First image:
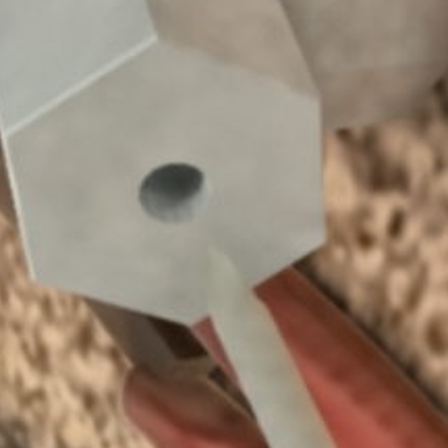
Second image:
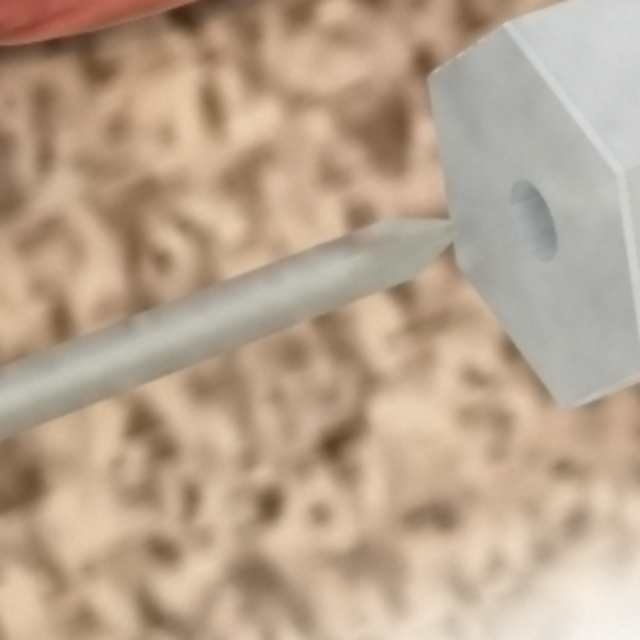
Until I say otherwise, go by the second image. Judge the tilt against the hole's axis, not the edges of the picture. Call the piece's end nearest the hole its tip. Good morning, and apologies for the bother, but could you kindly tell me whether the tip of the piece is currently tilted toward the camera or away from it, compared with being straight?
Toward
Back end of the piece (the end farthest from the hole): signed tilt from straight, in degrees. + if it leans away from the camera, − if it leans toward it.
6.6°
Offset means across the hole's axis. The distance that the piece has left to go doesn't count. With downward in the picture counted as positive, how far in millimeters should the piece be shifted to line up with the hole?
+1.6 mm
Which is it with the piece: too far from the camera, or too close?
Too far from the camera, 3.3 mm.
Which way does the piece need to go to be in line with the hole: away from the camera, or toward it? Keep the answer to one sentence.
It needs to go toward the camera.
